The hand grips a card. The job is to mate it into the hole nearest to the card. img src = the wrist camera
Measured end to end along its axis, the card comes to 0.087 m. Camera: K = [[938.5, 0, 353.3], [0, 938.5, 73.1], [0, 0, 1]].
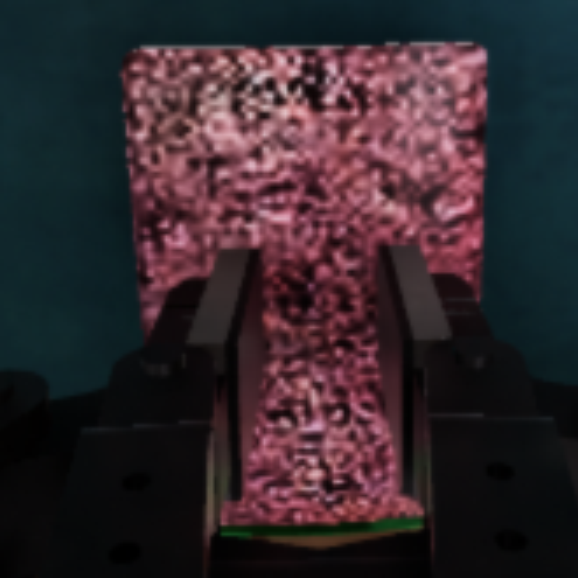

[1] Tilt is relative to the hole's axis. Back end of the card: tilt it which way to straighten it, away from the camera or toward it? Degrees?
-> Toward the camera, 4°
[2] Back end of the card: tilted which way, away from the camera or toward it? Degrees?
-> Away from the camera, 4°
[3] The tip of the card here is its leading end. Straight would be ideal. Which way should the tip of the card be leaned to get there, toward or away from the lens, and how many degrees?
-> Away from the lens, 4°
